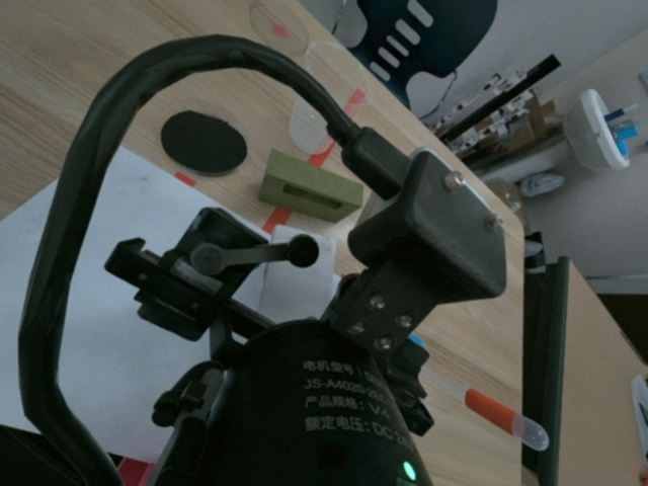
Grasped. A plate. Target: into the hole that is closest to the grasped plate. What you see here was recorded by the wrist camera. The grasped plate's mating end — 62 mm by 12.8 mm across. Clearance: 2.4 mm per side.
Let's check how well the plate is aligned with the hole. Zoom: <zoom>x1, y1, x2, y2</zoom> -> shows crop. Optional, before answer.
<zoom>180, 140, 440, 400</zoom>
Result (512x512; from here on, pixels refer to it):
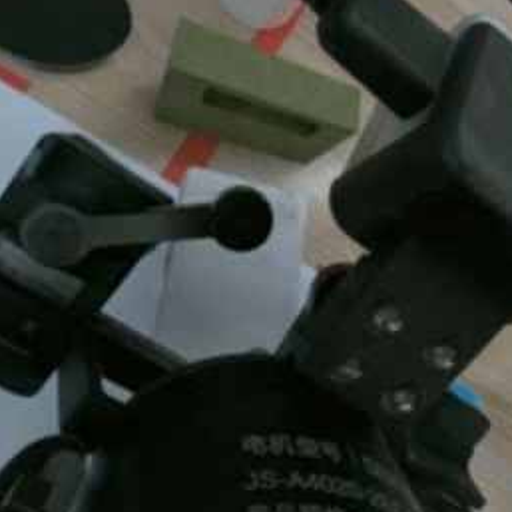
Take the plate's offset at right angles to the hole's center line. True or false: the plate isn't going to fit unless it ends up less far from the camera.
False
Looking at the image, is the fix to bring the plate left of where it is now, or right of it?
The fix is to bring it right.
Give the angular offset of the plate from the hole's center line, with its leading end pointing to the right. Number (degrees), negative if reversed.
0
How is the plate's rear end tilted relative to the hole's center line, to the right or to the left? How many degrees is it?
0 degrees
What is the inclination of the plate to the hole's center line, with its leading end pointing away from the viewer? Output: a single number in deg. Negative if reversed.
0
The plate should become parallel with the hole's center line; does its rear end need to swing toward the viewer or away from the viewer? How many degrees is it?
0 degrees
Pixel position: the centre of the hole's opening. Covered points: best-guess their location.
(262, 114)
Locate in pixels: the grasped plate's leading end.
(248, 182)
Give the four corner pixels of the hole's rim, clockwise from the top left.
(207, 86), (323, 126), (308, 137), (199, 102)
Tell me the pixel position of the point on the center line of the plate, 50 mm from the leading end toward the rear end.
(233, 285)
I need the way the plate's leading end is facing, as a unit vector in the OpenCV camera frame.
[0.11, -0.95, 0.29]
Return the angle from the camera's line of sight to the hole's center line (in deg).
61 degrees
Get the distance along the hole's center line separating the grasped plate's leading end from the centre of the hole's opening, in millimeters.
44.3 mm
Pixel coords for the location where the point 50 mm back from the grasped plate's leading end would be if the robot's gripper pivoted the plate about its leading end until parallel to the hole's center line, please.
(232, 285)
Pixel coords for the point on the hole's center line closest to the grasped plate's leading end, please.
(251, 190)
